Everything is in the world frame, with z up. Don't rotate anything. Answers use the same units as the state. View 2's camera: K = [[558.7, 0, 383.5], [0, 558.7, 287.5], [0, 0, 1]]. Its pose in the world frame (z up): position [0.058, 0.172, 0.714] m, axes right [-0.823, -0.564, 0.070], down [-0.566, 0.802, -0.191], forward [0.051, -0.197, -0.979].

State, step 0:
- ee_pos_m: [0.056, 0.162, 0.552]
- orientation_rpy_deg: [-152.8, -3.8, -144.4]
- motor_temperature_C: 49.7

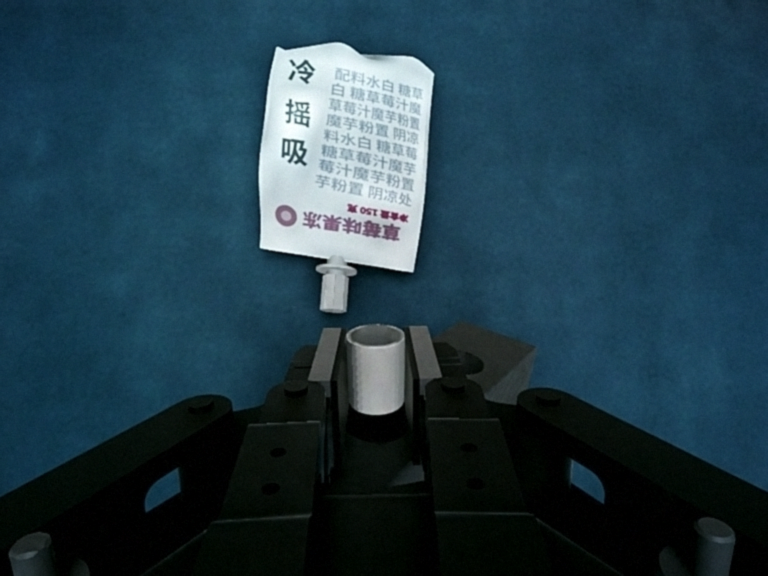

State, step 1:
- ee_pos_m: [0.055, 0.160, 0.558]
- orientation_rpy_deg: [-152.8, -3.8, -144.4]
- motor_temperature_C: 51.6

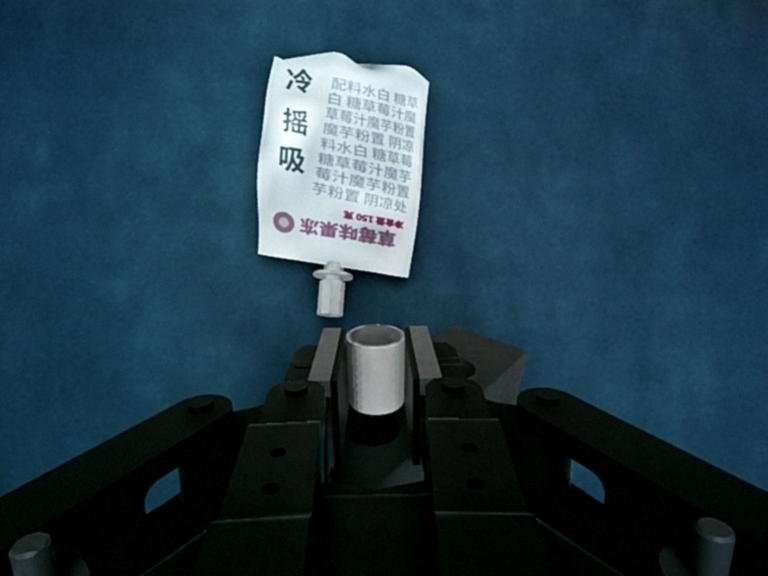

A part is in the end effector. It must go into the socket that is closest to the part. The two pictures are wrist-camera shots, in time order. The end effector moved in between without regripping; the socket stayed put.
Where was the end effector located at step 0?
[0.056, 0.162, 0.552]

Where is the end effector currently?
[0.055, 0.160, 0.558]

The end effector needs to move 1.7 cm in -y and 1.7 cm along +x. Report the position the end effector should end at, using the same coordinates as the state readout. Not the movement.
[0.072, 0.143, 0.558]
